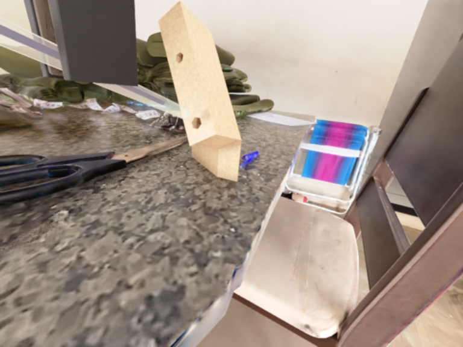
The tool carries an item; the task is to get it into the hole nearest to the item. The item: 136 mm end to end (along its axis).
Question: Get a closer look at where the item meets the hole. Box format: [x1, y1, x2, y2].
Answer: [120, 60, 220, 160]
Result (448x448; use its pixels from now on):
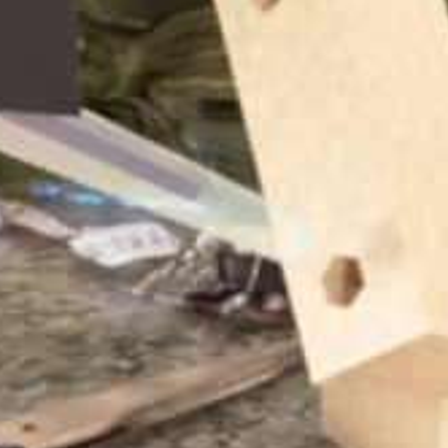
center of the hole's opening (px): (342, 281)
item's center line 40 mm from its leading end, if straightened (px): (51, 165)
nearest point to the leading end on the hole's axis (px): (290, 267)
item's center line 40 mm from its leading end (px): (56, 136)
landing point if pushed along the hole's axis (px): (345, 257)
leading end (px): (294, 241)
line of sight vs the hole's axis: 39°
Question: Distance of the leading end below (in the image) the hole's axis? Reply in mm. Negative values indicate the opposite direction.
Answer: -4
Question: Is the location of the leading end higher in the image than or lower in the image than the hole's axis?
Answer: higher
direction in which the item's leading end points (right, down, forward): [0.45, 0.03, 0.89]
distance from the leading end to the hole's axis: 4 mm
